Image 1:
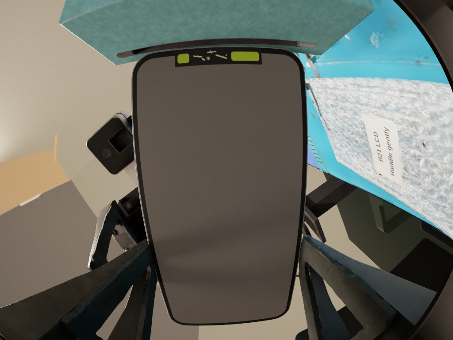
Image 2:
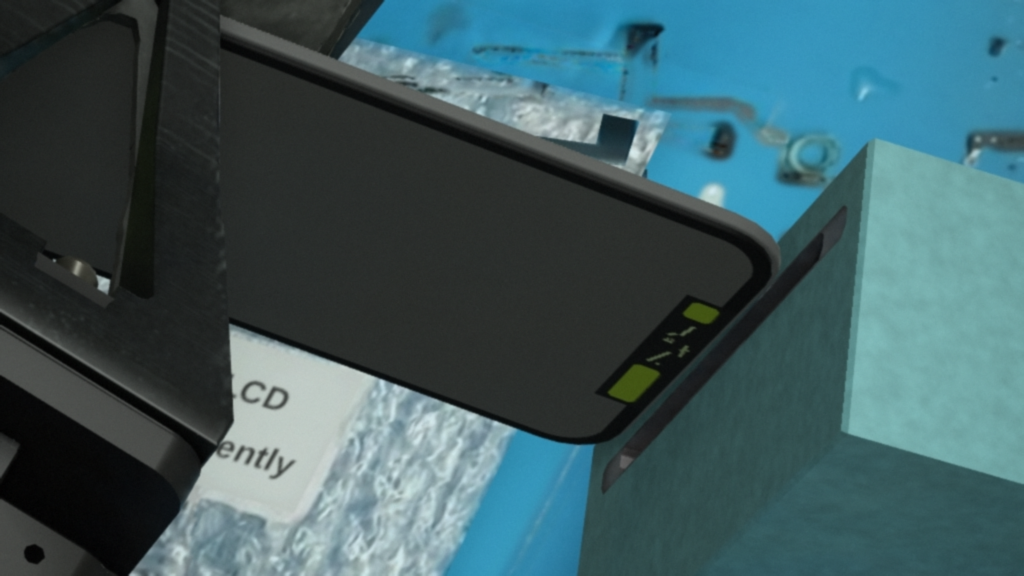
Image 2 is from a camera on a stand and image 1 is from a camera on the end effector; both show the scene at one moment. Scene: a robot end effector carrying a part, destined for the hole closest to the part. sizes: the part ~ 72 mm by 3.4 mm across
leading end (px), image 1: (217, 46)
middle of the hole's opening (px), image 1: (216, 41)
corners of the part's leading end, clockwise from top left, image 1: (141, 52), (292, 48), (290, 51), (144, 55)
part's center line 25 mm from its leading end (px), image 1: (220, 105)
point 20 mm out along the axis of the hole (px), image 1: (219, 86)
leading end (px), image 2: (697, 355)
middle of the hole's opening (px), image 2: (716, 358)
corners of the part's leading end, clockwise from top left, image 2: (791, 251), (787, 273), (612, 450), (617, 430)
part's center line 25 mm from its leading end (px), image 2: (532, 293)
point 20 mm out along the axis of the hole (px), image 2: (581, 319)
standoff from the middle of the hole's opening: 2.6 mm
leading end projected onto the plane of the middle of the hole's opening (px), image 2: (715, 360)
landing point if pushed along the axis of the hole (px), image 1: (217, 41)
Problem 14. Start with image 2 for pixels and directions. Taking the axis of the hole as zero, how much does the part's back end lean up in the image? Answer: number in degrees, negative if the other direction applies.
4
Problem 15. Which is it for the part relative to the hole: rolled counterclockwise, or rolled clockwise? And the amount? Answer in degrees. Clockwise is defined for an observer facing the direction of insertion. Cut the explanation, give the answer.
1° clockwise
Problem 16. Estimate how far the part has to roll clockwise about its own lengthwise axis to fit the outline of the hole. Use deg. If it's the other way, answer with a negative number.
-1
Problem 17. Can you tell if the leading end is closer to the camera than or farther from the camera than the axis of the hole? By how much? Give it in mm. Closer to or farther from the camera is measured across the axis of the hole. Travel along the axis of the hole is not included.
0.2 mm farther
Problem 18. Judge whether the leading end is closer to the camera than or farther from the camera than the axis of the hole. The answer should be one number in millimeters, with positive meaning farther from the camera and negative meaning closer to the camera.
0.2
